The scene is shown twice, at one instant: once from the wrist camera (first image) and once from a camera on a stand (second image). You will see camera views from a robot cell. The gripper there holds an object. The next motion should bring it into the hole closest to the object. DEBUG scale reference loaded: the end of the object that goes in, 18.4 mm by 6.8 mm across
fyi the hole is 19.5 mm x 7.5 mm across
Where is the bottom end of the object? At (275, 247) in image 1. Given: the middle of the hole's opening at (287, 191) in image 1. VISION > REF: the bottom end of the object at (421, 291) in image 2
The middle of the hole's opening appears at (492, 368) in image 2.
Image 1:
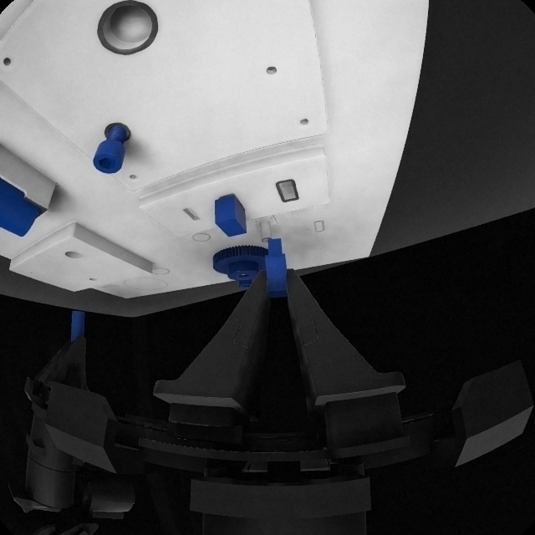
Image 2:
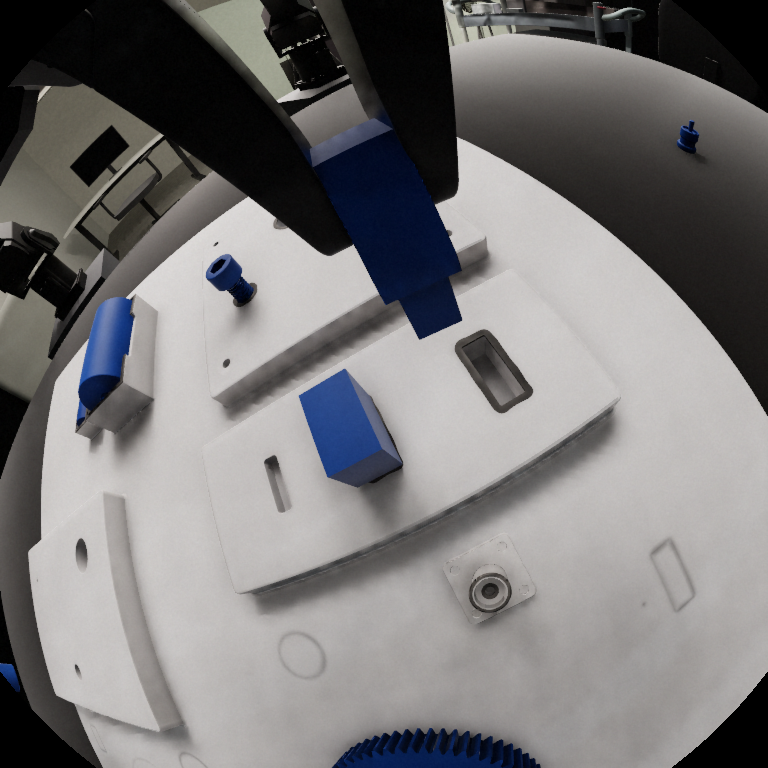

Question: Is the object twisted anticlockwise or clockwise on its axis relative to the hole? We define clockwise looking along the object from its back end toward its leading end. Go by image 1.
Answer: Clockwise
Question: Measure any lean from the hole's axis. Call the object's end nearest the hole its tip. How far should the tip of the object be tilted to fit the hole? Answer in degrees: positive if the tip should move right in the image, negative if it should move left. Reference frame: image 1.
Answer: -3°
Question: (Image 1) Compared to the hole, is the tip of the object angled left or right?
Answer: Right.
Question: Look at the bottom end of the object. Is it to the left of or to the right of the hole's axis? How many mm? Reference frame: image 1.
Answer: Left, 11.5 mm
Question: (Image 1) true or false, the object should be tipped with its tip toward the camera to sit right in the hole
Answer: true
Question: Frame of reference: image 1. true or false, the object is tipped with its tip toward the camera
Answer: false
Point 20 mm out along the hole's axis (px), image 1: (292, 219)
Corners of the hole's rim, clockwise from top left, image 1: (278, 183), (291, 180), (296, 198), (284, 200)
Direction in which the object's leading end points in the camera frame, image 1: [-0.03, -0.90, 0.43]
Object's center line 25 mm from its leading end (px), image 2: (352, 149)
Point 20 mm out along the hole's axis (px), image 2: (491, 323)
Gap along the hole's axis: 35.9 mm
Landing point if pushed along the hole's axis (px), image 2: (449, 383)
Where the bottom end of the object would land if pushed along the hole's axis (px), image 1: (269, 193)
